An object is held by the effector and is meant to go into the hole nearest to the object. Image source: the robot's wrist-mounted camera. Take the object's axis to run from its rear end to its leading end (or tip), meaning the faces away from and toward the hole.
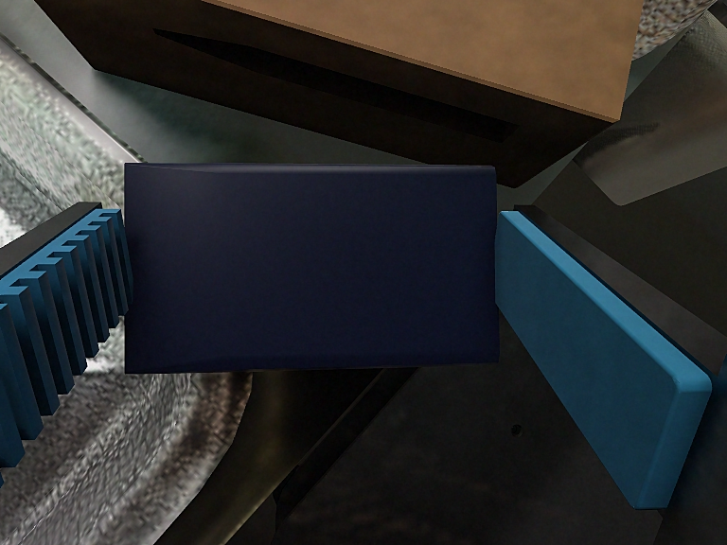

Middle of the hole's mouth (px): (336, 84)
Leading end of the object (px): (313, 164)
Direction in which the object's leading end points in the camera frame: [-0.01, -1.00, 0.02]
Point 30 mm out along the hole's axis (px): (293, 241)
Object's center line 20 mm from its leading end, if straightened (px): (283, 273)
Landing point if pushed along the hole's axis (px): (336, 81)

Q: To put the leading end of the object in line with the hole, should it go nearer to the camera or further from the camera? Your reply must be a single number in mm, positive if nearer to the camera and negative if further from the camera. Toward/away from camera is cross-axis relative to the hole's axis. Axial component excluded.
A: -1

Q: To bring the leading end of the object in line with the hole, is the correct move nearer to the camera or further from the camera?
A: Further

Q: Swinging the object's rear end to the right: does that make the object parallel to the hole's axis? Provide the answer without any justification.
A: No

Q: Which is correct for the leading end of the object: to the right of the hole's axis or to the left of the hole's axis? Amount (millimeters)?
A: 0 mm

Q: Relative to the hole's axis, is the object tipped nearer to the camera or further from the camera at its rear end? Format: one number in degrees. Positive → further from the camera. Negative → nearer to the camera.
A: 3

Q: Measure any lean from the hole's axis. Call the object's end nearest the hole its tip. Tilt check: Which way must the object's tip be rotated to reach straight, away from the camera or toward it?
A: The tip must be rotated 3° away from the camera.
